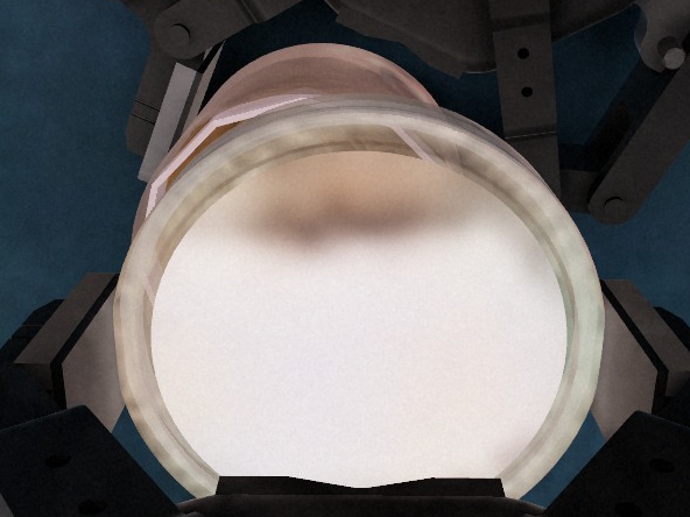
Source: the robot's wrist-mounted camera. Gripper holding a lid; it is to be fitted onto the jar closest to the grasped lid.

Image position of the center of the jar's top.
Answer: [302, 265]
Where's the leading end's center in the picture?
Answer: [359, 317]
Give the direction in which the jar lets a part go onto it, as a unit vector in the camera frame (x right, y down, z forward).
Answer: [-0.02, -0.37, 0.93]
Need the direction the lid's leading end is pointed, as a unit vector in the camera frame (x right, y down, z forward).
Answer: [-0.02, -0.35, 0.94]
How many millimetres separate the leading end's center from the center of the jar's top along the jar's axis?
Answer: 34 mm
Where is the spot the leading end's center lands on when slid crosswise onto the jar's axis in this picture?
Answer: [291, 337]
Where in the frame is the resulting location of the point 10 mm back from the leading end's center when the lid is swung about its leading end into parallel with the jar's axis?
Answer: [360, 343]
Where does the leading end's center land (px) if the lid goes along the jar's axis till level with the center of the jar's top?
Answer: [358, 249]
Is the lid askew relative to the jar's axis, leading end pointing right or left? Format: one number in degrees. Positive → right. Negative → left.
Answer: 1
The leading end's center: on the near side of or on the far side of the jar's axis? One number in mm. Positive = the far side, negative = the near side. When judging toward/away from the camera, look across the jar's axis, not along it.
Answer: -5
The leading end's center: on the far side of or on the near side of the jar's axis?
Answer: Near side
